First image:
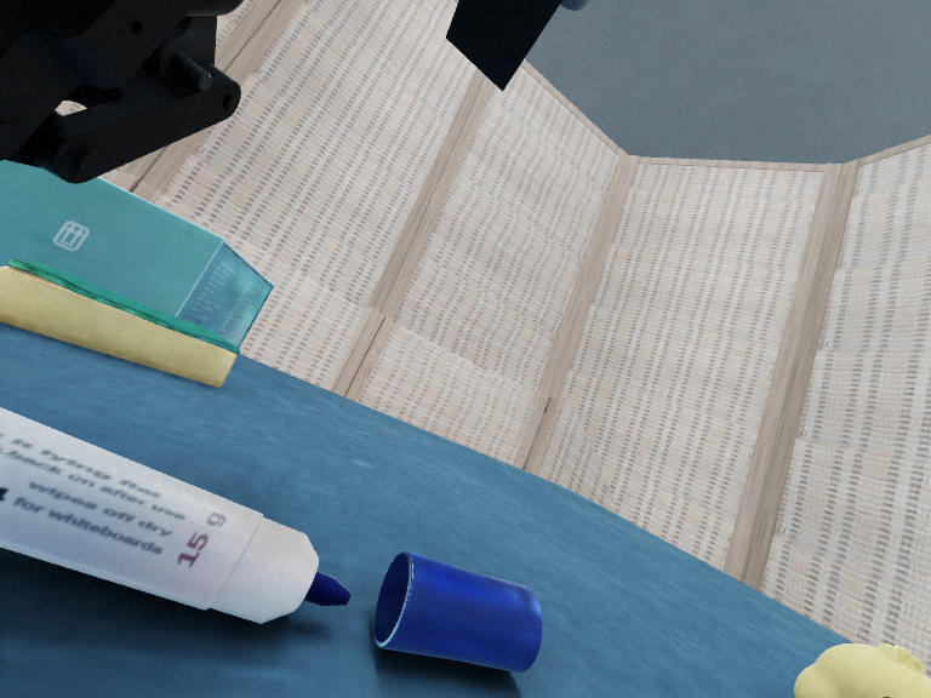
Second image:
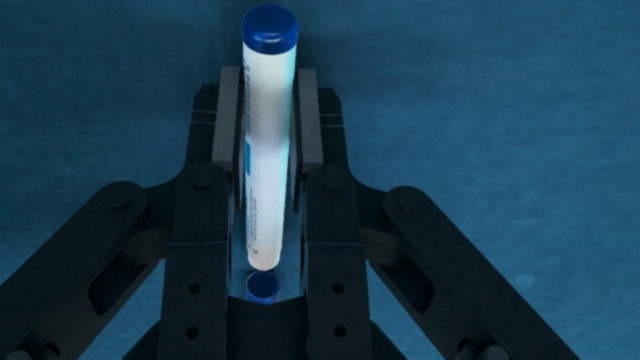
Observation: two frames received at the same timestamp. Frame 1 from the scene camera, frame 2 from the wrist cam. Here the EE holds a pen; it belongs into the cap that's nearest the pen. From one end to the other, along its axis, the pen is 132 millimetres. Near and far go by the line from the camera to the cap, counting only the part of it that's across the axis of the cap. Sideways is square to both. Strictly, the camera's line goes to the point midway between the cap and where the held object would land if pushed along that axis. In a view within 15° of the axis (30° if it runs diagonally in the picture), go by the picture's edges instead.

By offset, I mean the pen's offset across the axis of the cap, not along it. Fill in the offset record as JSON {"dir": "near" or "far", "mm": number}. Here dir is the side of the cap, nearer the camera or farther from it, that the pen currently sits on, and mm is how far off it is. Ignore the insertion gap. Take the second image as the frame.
{"dir": "far", "mm": 2.4}
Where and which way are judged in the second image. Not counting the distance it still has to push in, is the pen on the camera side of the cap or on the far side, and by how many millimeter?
On the far side, 2.4 mm.
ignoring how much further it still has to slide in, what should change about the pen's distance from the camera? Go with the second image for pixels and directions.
make it closer
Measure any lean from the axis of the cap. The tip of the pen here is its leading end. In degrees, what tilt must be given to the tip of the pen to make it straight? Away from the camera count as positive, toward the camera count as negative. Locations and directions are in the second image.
-6°
